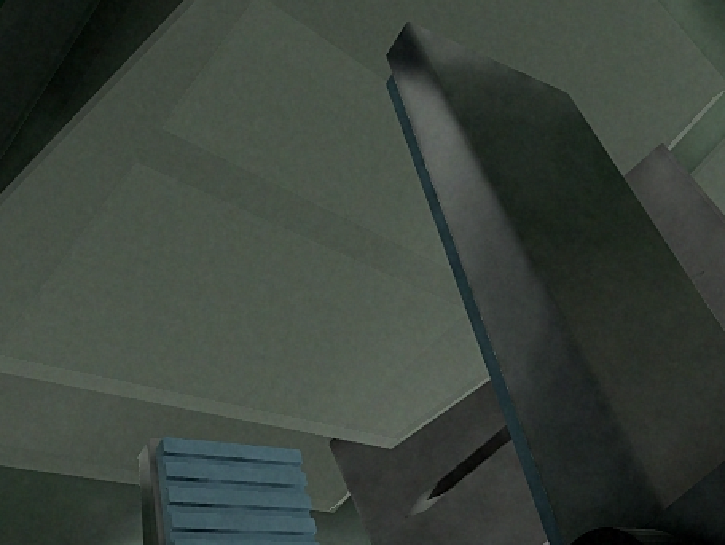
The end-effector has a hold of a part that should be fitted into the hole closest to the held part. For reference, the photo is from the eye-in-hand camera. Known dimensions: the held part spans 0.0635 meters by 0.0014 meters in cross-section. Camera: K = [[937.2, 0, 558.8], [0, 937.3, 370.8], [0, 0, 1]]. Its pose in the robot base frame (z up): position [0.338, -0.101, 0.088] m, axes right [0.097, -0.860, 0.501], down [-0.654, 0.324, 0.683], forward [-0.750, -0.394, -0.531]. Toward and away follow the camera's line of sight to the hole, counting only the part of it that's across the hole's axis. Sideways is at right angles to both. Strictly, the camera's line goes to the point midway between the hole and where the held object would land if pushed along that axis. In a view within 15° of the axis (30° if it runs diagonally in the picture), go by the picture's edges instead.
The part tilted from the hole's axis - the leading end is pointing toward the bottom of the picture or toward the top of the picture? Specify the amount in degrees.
up, 5°

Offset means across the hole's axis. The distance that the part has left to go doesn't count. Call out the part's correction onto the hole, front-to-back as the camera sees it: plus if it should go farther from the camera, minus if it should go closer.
-2.3 mm

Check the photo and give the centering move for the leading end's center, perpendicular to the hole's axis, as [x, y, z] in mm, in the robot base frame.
[-1.3, 1.5, 3.3]

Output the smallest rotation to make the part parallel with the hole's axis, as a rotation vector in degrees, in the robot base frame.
[-2, 2, -5]

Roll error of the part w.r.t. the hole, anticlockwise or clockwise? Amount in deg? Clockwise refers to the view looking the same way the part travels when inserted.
clockwise, 8°

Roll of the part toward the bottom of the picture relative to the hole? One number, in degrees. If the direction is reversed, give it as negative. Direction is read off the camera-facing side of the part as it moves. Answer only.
8

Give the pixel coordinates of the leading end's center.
(513, 362)

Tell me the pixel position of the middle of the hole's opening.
(548, 400)

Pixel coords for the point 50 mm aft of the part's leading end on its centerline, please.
(313, 287)

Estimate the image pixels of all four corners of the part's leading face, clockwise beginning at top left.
(394, 444), (647, 265), (650, 269), (395, 448)

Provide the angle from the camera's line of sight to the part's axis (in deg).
36°

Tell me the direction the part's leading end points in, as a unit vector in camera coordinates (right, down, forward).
[0.52, 0.20, 0.83]

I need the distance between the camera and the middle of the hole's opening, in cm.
18.1 cm

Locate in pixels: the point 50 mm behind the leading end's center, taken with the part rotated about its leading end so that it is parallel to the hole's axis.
(326, 255)

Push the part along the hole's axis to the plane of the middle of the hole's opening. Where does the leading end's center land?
(547, 381)
